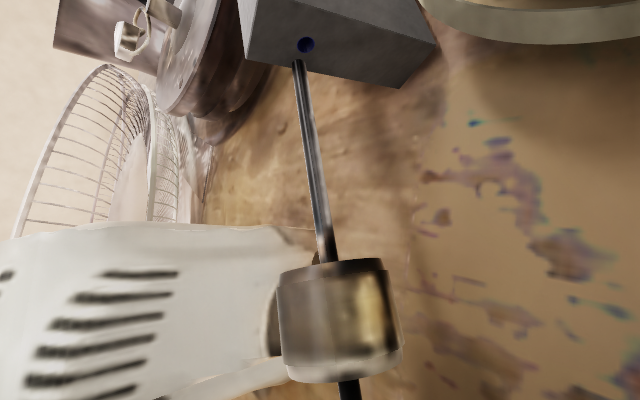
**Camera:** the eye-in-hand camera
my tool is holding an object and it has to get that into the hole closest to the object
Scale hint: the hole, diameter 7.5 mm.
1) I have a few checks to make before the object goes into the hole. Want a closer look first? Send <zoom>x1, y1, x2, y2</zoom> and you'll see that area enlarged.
<zoom>230, 20, 330, 120</zoom>
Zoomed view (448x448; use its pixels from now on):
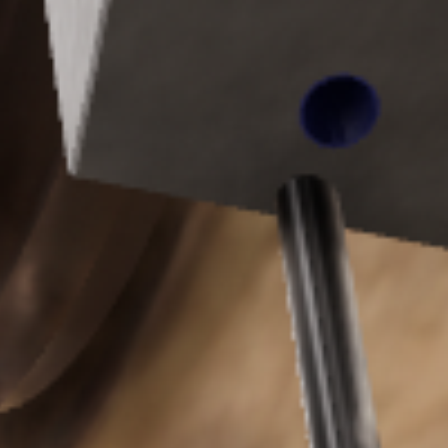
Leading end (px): (305,195)
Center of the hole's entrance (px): (339,112)
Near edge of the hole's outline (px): (332,78)
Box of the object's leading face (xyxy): [273, 168, 337, 220]
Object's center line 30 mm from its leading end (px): (344,441)
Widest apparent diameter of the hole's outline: 77 px
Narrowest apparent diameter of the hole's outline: 66 px
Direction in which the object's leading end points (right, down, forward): [-0.15, -0.93, 0.33]
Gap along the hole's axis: 5.4 mm
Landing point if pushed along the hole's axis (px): (296,156)
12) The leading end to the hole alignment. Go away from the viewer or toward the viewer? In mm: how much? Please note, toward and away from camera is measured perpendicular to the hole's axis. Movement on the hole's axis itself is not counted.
Toward, 3.7 mm
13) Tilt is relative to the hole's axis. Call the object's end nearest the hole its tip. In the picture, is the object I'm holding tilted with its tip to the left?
No
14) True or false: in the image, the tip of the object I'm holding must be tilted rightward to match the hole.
False
